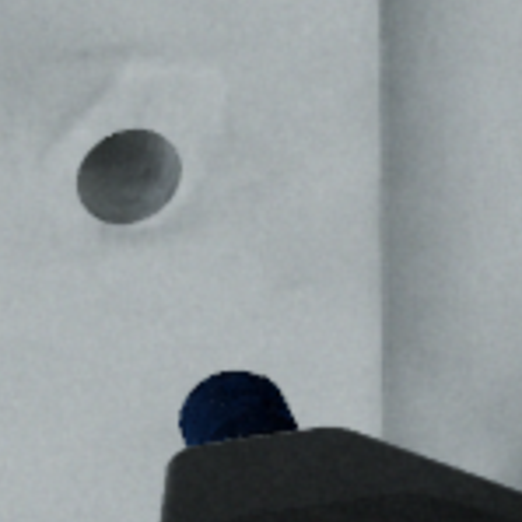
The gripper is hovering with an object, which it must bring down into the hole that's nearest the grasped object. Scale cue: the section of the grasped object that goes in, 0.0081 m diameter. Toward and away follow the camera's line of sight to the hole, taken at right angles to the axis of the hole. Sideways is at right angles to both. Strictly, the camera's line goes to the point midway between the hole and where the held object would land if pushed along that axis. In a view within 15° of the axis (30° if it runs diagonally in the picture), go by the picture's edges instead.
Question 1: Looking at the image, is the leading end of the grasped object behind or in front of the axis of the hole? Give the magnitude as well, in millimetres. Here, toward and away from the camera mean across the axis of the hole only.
behind, 2.7 mm

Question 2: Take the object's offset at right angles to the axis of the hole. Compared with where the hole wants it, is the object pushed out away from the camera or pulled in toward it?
Pushed out

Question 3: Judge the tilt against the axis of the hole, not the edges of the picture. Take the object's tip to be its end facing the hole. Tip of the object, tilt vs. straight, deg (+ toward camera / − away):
-8.6°

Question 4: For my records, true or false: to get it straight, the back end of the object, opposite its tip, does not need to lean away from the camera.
False

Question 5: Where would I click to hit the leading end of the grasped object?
(233,416)

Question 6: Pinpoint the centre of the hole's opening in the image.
(129,177)

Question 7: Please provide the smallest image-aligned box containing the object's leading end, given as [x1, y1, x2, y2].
[178, 366, 287, 465]

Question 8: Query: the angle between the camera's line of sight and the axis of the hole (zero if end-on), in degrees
32.7°

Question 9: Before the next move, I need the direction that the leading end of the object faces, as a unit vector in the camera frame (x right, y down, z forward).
[-0.20, -0.29, 0.94]

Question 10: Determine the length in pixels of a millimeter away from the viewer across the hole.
10.1

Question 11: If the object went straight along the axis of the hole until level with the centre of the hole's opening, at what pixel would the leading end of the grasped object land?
(127,209)

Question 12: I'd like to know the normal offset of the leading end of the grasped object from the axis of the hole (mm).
3.0 mm
